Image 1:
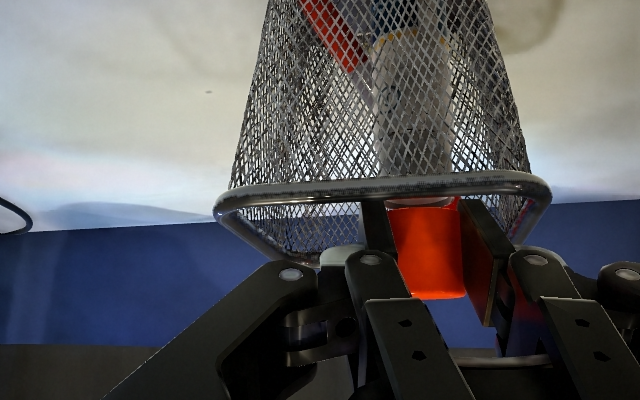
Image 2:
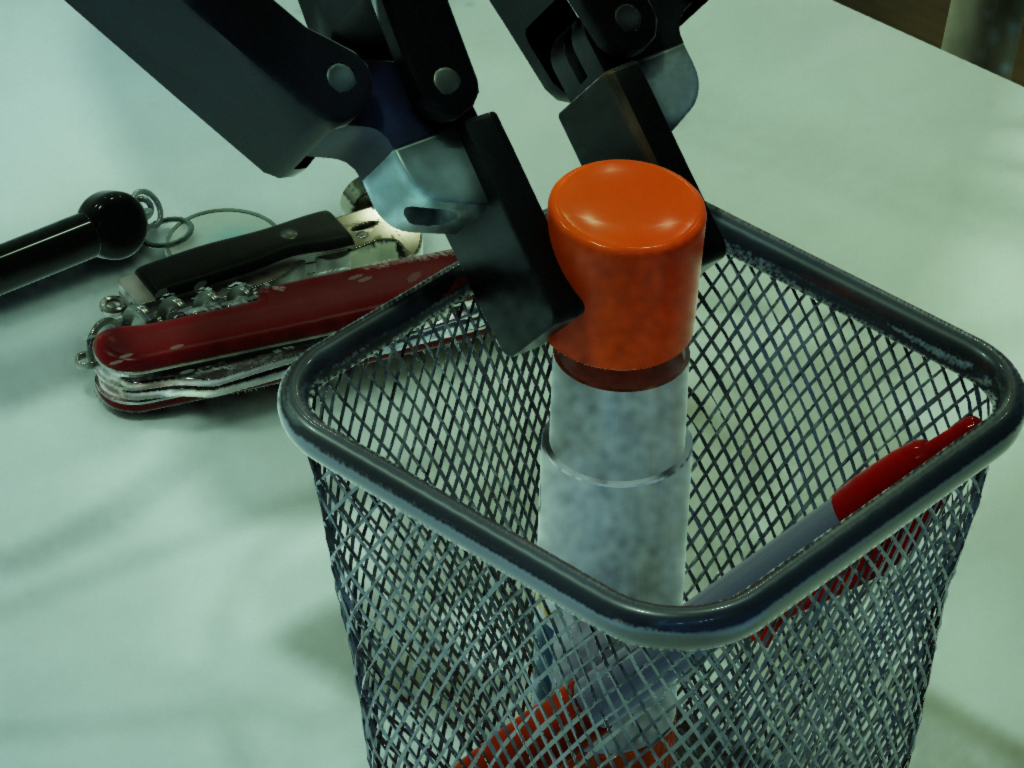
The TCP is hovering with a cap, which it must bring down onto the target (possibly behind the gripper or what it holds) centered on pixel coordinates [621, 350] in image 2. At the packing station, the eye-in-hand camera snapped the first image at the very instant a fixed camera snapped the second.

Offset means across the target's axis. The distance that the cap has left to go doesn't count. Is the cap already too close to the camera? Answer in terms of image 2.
No
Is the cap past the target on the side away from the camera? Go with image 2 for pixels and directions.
Yes
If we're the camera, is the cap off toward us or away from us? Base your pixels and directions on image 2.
away from us
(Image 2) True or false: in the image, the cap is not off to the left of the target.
False
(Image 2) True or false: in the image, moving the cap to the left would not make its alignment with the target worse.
False
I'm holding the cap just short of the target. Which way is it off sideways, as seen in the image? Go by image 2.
Left.
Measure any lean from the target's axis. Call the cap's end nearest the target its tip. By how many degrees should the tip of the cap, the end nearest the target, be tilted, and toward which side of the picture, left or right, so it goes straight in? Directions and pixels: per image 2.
3° to the right
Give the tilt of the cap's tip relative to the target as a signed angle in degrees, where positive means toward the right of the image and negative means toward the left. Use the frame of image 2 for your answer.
-3°
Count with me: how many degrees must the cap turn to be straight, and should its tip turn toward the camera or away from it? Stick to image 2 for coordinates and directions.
3 degrees, toward the camera.
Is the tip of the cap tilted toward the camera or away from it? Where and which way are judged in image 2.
away
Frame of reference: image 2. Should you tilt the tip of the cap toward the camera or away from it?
toward
